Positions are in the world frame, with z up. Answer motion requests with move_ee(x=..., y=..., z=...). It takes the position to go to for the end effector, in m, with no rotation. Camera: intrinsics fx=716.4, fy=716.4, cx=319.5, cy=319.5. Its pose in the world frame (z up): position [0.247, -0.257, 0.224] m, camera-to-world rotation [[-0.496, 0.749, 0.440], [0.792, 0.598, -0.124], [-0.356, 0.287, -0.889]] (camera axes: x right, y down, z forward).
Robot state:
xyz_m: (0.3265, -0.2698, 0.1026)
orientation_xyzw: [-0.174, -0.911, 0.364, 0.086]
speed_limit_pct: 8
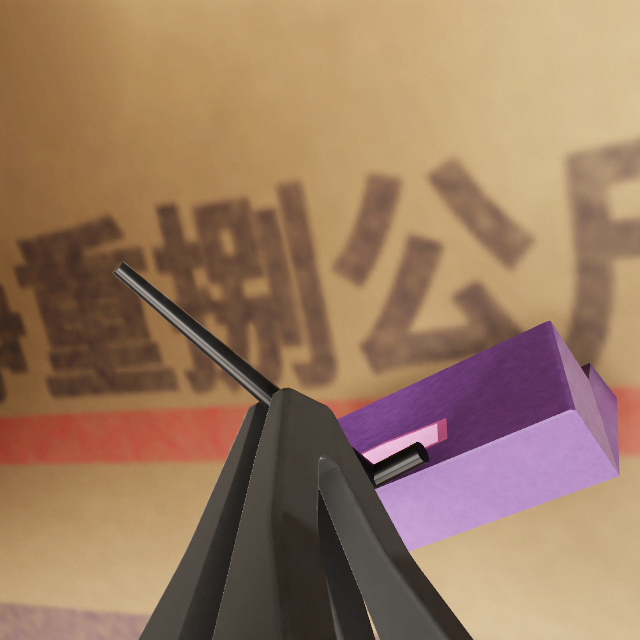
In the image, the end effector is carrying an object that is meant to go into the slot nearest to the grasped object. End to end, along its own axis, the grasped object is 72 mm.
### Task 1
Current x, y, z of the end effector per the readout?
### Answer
(0.3265, -0.2698, 0.1026)
